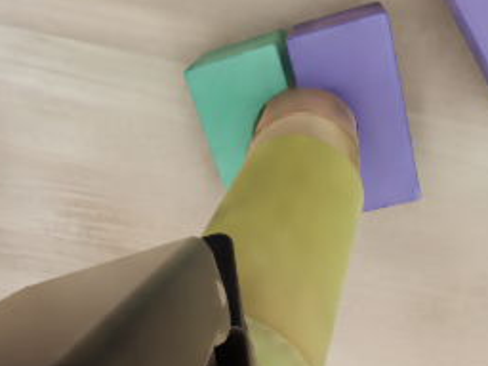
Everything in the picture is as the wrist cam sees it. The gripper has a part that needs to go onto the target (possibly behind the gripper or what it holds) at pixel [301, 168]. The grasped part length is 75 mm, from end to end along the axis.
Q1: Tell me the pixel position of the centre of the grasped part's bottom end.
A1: (300, 191)
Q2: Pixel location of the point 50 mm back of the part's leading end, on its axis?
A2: (256, 300)
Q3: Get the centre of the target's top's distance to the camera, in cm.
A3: 20.7 cm
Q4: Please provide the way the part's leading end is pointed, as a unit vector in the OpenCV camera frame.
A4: [0.27, -0.58, 0.77]
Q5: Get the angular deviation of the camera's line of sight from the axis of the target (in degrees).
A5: 20.4°
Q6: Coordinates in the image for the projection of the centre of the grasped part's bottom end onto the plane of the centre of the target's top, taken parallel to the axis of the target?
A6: (304, 163)
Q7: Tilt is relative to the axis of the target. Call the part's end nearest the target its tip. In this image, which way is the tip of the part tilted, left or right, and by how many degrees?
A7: Right, 7.6 degrees
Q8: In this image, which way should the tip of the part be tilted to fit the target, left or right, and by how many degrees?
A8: Left, 7.6 degrees
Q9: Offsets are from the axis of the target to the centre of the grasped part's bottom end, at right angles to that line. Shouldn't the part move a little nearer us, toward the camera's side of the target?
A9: No
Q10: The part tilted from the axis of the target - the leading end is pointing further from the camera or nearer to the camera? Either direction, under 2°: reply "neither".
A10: nearer
